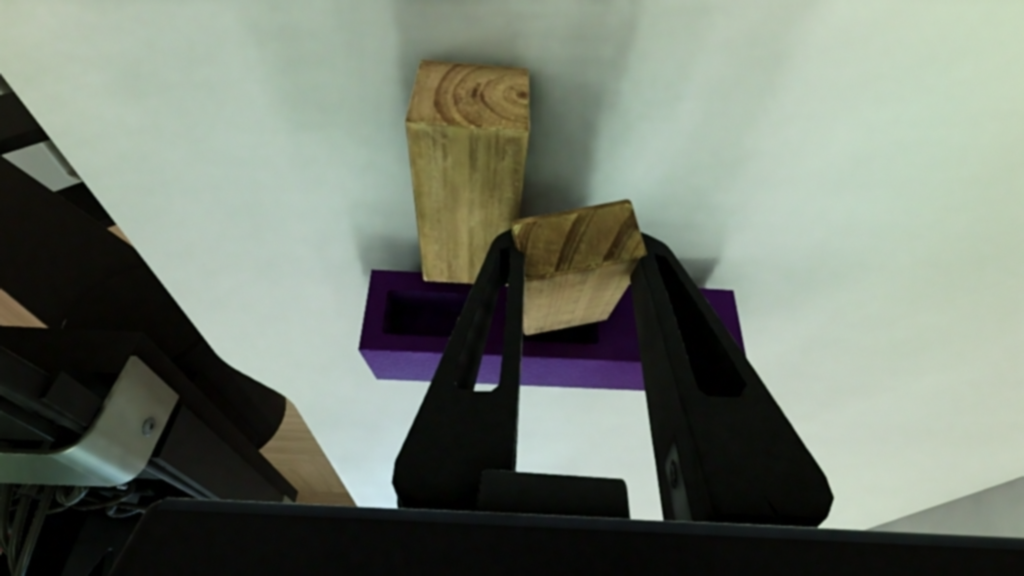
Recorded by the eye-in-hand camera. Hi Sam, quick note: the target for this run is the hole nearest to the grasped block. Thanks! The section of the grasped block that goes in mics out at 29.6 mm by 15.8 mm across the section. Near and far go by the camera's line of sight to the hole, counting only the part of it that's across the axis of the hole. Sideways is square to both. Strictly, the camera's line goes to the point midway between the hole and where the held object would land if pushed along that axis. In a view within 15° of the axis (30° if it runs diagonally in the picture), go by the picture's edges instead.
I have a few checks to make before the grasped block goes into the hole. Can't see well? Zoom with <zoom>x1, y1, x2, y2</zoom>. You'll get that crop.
<zoom>450, 100, 700, 350</zoom>
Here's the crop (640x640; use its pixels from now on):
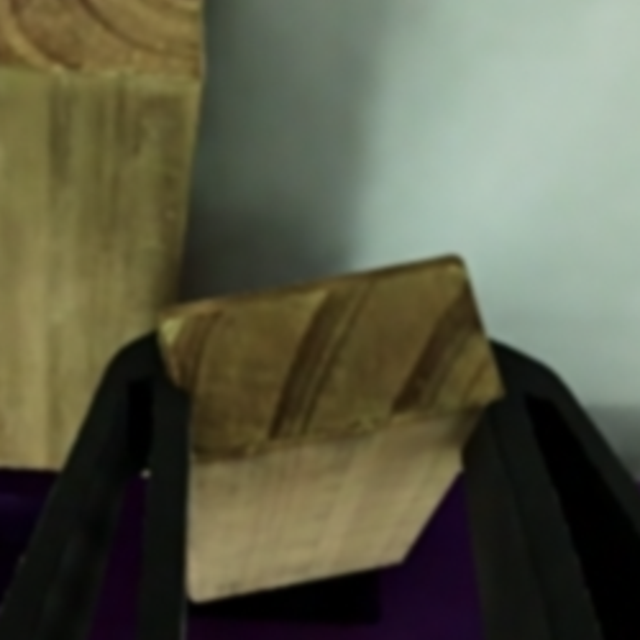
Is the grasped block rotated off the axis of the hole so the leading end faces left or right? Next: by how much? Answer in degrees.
right, 2°
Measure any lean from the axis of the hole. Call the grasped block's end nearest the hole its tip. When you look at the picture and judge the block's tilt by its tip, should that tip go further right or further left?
The tip should go further left.
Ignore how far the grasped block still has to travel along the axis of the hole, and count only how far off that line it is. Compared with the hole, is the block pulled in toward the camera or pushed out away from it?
Pushed out
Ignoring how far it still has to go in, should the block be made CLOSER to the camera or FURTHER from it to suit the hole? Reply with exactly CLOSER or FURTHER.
CLOSER
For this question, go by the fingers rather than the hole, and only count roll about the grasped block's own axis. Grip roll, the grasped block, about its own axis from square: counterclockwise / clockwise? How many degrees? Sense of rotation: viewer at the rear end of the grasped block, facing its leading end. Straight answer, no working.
counterclockwise, 13°
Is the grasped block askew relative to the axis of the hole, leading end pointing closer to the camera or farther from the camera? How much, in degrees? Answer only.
farther, 10°
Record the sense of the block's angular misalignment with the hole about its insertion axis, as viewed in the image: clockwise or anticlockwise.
anticlockwise
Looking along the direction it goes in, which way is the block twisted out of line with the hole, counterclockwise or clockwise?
It's twisted 12° counterclockwise out of line.
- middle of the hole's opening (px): (270, 563)
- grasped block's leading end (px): (284, 529)
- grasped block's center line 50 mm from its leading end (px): (320, 391)
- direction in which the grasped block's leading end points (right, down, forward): [0.02, 0.31, 0.95]
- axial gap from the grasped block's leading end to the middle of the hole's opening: 5.4 mm
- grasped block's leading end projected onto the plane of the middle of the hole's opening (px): (277, 544)
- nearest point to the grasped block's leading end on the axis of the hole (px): (276, 548)
